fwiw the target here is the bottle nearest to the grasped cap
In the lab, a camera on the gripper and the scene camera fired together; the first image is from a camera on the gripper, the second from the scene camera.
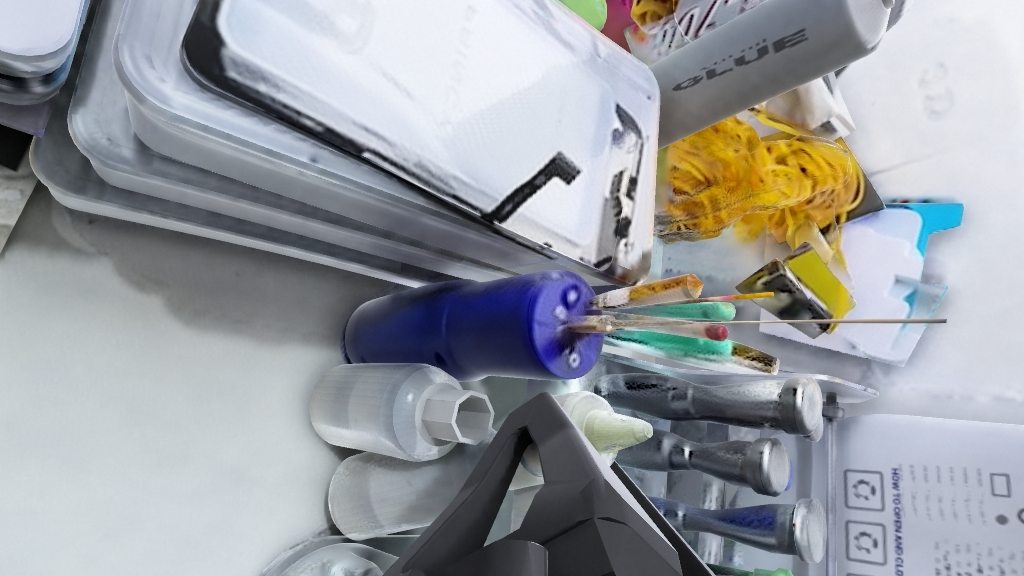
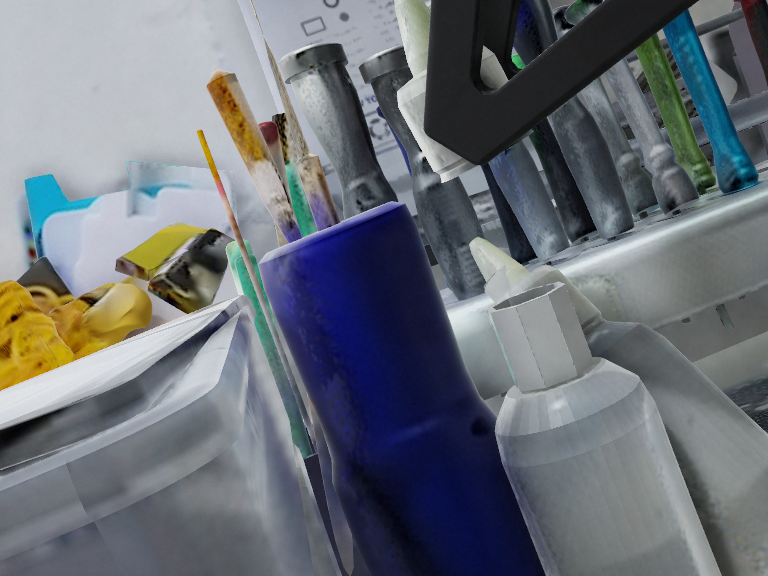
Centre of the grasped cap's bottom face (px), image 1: (541, 437)
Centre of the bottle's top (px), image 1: (473, 417)
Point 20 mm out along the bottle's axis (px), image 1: (512, 421)
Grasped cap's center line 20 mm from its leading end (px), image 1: (590, 432)
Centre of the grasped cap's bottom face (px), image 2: (487, 156)
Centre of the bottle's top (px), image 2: (525, 296)
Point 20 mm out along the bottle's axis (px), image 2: (492, 210)
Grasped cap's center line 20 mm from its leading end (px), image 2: (442, 74)
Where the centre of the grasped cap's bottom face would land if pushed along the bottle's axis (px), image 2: (537, 290)
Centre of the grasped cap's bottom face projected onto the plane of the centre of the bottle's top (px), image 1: (477, 429)
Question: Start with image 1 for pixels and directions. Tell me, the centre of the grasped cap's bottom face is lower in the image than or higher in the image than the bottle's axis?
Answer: Lower
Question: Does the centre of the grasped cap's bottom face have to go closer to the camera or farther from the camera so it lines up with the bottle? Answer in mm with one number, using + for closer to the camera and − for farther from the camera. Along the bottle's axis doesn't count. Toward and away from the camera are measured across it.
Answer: 2
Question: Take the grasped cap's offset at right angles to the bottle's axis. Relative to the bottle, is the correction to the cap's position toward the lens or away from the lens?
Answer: Toward the lens
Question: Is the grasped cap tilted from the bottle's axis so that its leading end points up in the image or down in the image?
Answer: Down
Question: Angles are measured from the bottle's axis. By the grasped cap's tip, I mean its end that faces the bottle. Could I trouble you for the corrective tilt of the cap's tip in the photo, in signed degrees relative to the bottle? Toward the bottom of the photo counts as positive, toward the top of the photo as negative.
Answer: -9°
